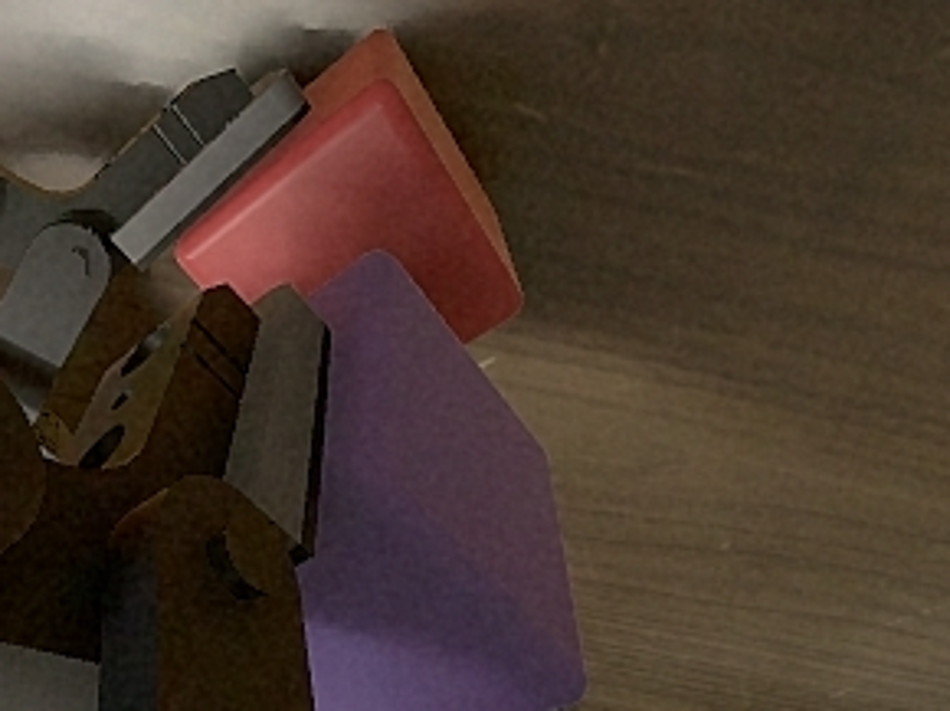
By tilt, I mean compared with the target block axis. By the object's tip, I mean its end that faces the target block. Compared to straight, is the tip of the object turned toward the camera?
Yes
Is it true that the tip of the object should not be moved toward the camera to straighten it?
Yes
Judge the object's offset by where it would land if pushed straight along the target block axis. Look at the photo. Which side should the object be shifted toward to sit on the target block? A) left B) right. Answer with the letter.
A
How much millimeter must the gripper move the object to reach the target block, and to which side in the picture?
1.0 mm to the left
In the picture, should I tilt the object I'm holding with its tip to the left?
Yes
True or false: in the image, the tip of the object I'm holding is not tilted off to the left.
True
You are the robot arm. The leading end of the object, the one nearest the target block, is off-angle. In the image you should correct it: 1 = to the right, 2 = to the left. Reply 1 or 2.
2
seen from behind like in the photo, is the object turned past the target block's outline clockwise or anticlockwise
anticlockwise
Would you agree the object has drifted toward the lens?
No
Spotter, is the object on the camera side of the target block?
No
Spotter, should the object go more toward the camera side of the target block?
Yes
